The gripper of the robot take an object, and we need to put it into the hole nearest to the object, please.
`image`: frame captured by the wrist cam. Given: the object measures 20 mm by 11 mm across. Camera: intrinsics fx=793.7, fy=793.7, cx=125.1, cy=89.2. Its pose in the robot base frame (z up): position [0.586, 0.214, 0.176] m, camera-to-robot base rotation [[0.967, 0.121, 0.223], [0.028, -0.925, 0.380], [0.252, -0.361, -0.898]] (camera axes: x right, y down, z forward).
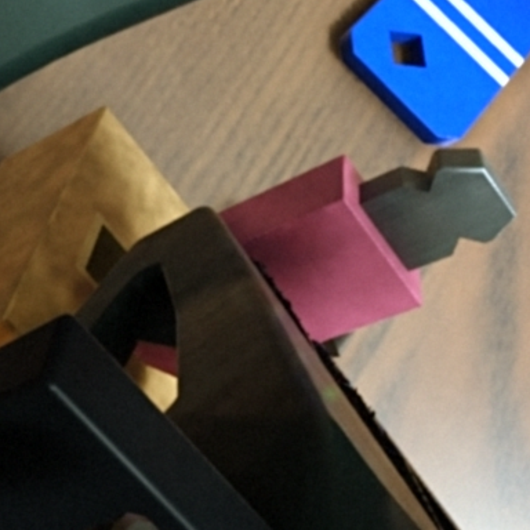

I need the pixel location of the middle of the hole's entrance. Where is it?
[129, 286]
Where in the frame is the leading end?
[140, 327]
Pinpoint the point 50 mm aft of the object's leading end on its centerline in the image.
[431, 208]
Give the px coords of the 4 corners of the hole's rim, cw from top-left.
[102, 223], [169, 301], [157, 351], [84, 269]
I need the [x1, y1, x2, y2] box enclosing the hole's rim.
[84, 223, 169, 351]
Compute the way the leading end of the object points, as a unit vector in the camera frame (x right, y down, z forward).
[-0.76, 0.45, 0.46]
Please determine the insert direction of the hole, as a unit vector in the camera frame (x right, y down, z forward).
[-0.77, 0.42, 0.47]
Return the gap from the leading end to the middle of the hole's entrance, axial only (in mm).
6 mm
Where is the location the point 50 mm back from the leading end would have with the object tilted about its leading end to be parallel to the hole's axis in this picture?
[437, 220]
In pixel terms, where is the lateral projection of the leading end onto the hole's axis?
[158, 275]
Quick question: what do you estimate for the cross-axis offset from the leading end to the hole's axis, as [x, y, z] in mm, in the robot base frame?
[4.9, 9.7, -6.7]
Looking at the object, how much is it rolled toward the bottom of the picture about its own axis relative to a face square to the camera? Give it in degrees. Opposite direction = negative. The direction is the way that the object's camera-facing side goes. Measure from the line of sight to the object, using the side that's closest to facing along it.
34.0
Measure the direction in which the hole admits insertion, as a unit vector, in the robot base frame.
[-0.59, -0.23, -0.77]
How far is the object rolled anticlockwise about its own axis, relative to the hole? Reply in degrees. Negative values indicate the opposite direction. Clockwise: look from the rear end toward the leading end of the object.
-2.6
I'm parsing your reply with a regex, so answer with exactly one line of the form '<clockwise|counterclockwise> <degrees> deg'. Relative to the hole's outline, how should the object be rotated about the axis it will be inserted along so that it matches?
counterclockwise 2.6 deg
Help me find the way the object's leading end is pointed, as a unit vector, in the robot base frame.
[-0.58, -0.26, -0.77]
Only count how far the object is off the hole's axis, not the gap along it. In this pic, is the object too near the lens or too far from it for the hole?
Too near
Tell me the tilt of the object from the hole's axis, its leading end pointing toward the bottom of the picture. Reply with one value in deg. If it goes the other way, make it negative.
1.9
